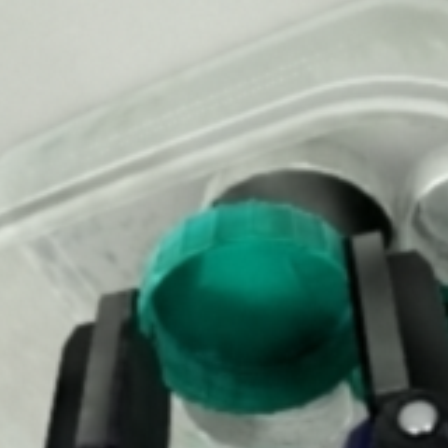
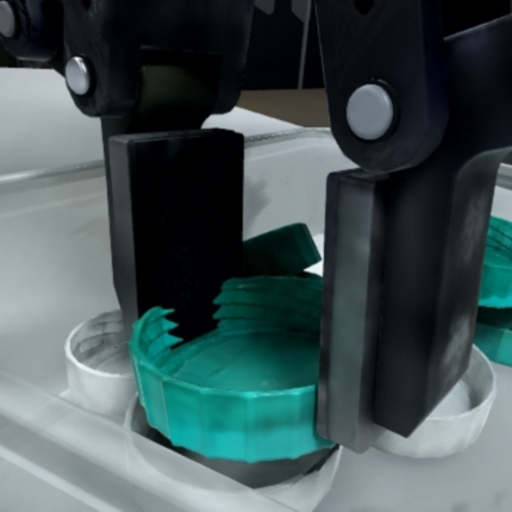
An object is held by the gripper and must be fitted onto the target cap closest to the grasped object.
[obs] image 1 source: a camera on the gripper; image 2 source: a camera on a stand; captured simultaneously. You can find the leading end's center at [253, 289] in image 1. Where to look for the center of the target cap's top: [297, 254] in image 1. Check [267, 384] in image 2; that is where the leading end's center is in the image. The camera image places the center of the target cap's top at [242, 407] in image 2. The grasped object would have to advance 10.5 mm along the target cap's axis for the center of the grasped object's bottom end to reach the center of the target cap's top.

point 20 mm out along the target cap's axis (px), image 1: [290, 328]
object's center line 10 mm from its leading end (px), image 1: [253, 326]
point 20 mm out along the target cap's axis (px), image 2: [249, 317]
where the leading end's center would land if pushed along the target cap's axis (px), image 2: [262, 431]
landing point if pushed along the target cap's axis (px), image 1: [259, 252]
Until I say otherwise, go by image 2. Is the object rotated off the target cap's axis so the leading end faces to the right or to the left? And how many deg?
right, 4 degrees
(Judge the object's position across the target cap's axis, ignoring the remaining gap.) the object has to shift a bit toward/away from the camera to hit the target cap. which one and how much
away, 6.1 mm
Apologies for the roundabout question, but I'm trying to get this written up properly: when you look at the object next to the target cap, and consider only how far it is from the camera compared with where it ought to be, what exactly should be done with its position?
Move it farther from the camera
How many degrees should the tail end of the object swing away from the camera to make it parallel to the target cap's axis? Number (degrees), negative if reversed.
-5
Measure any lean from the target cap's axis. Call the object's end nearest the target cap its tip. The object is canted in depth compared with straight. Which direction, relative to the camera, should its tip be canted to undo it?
Away from the camera
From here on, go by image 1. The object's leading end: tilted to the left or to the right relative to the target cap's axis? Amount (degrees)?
left, 6 degrees
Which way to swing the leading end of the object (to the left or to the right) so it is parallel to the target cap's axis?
right
